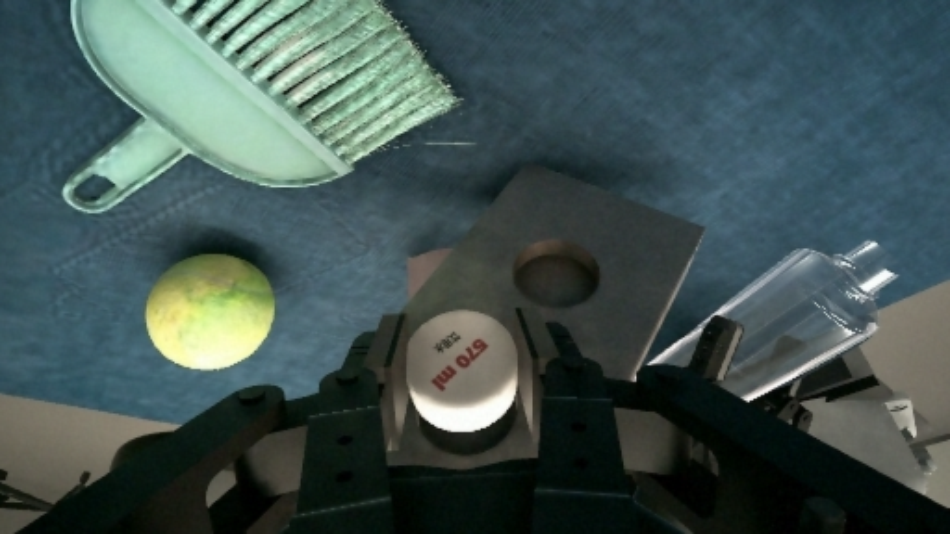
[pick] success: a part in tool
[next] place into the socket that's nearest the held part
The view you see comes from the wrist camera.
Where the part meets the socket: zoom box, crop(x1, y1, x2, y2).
crop(360, 294, 600, 534)
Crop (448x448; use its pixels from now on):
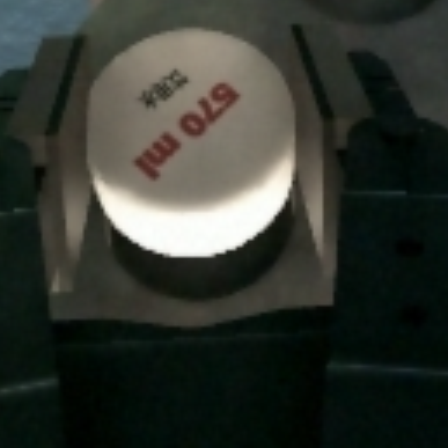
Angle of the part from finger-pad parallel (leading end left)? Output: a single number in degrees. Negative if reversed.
-2
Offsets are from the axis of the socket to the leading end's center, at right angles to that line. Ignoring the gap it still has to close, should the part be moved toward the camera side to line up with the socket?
No
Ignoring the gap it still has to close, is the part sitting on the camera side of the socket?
Yes
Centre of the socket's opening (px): (199, 205)
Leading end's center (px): (194, 164)
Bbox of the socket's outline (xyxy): [103, 120, 294, 300]
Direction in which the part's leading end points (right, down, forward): [0.05, 0.61, 0.79]
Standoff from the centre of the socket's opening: 30.3 mm
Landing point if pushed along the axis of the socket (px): (205, 235)
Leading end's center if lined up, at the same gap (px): (187, 132)
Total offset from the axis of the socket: 6.0 mm
